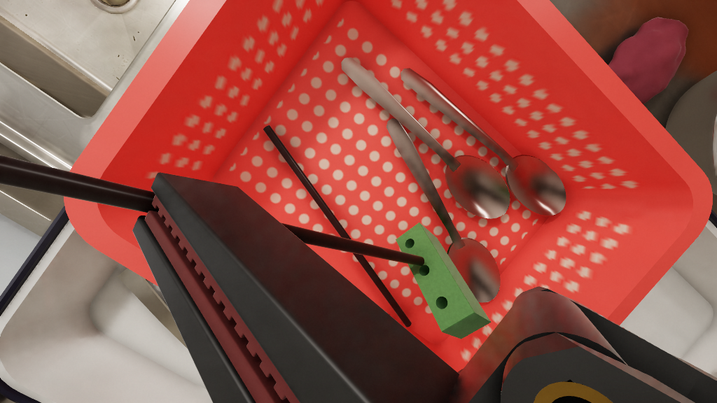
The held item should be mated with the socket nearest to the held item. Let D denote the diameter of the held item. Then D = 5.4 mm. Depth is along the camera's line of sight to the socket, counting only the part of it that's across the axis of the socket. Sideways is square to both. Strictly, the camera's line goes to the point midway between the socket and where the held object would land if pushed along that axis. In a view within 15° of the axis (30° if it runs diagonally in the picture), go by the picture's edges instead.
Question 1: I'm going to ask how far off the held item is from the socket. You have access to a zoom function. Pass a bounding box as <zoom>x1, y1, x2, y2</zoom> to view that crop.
<zoom>370, 210, 470, 310</zoom>
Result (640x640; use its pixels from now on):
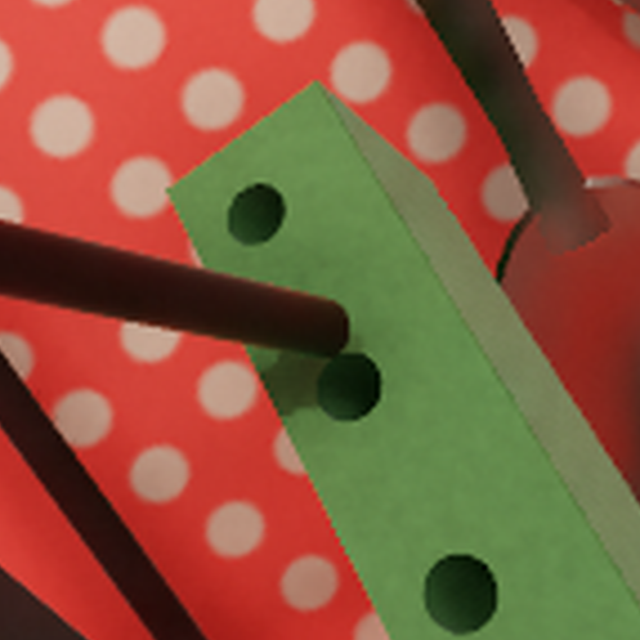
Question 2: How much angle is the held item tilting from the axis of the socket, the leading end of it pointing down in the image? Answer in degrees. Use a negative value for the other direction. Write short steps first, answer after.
Leading end at (324, 329)
30 mm back along its center line: (115, 283)
If it were straight, that would be at (147, 206)
The difference has a component of 81.0 px down in the image
At about 13.14 px/mm, that's 81.0 / 13.14 = 6.2 mm
Its back end leans asin(6.2 / 30) = 12° that way, so its leading end points up in the image
=> -12
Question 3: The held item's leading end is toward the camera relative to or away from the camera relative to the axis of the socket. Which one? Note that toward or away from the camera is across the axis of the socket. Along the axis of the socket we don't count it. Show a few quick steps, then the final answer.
Leading end at (324, 329), socket at (348, 386)
Gap along the axis ≈ 5.9 mm
Pushed straight in, it lands at (354, 349)
Its miss has a component of 15.2 px away from the camera
Scale that way ≈ 10.14 px/mm
Offset = 15.2 / 10.14 = 1.5 mm
=> away
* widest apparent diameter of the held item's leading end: 62 px
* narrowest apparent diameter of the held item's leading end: 53 px
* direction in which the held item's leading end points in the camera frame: [0.68, 0.26, 0.68]
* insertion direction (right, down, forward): [0.60, 0.45, 0.66]
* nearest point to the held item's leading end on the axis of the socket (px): (318, 367)
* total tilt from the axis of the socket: 12 degrees
